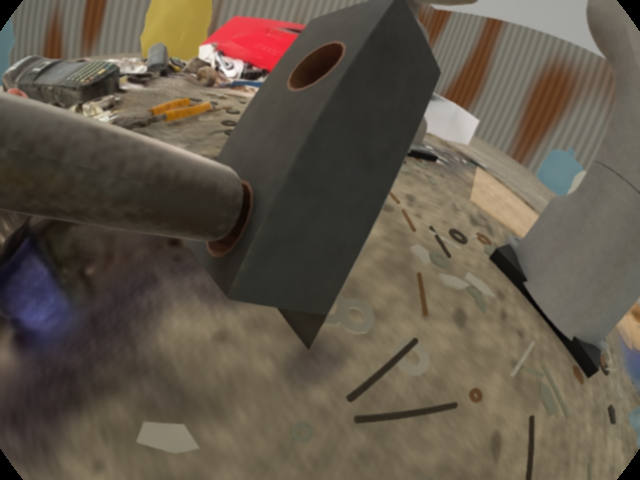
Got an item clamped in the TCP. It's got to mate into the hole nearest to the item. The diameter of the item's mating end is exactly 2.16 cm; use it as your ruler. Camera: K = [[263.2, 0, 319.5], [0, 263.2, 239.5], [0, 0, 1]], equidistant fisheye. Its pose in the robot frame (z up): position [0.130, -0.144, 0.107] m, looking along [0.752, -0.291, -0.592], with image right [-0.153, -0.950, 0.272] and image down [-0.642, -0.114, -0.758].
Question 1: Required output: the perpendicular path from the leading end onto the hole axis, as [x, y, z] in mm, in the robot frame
[0.6, 2.1, -3.1]
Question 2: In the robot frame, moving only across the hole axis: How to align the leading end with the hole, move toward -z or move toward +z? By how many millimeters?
3.1 mm -z
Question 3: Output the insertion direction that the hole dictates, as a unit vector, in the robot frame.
[0.28, -0.82, -0.50]
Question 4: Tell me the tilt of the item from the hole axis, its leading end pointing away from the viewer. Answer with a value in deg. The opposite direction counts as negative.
+9
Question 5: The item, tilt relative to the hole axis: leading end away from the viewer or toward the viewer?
away
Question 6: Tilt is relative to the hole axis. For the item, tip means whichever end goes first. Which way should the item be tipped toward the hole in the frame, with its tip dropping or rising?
dropping
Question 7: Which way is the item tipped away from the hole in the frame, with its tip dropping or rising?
rising
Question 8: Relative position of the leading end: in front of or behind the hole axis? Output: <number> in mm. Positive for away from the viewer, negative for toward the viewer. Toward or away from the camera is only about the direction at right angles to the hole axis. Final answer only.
-2.7
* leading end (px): (220, 204)
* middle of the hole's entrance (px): (226, 217)
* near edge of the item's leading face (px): (241, 212)
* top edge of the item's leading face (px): (232, 169)
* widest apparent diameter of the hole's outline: 75 px
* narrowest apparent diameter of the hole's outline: 34 px
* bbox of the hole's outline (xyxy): [207, 183, 250, 253]
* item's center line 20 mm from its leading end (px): (157, 188)
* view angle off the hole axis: 63°
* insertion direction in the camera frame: [0.60, 0.30, 0.74]
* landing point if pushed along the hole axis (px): (234, 210)
